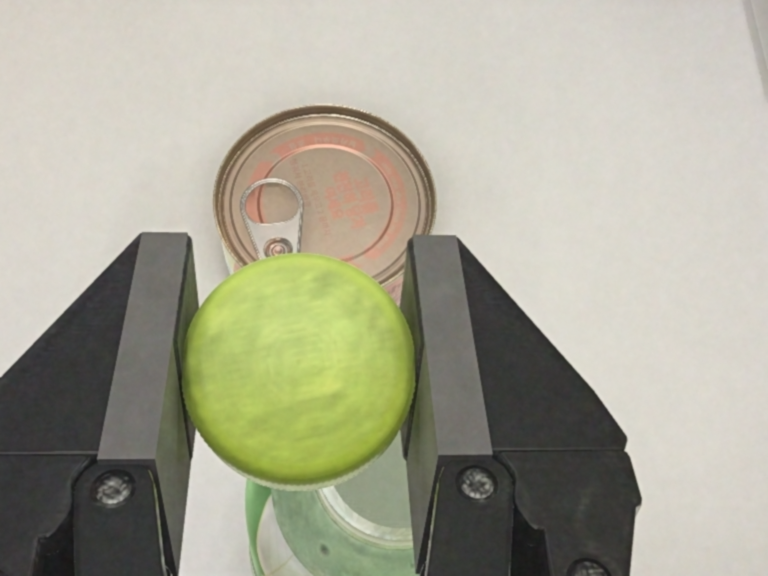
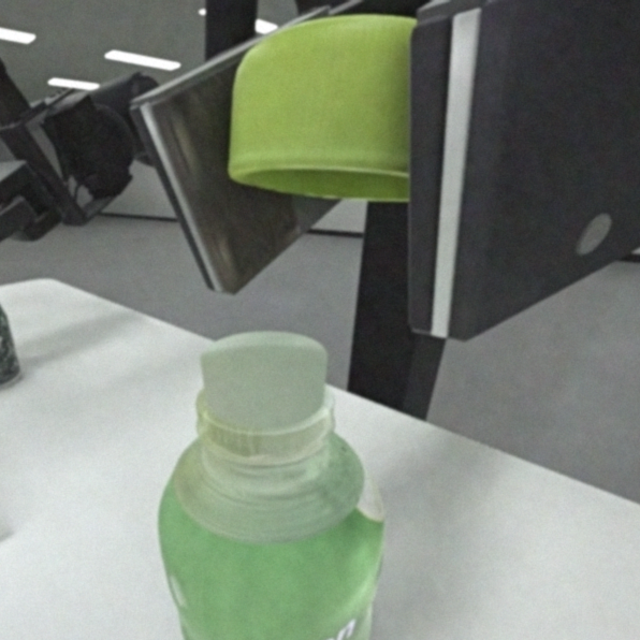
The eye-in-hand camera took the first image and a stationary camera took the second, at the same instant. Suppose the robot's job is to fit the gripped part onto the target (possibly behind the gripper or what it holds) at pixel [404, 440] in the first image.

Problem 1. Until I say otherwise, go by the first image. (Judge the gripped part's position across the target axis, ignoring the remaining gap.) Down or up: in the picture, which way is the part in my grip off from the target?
up
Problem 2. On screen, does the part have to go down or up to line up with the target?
Down
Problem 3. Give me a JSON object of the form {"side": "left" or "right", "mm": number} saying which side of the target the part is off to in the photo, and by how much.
{"side": "left", "mm": 16.9}
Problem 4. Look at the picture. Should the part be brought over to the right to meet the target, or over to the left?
right
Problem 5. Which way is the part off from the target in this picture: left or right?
left
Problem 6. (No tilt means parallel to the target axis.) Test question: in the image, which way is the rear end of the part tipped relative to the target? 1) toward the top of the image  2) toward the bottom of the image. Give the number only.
2
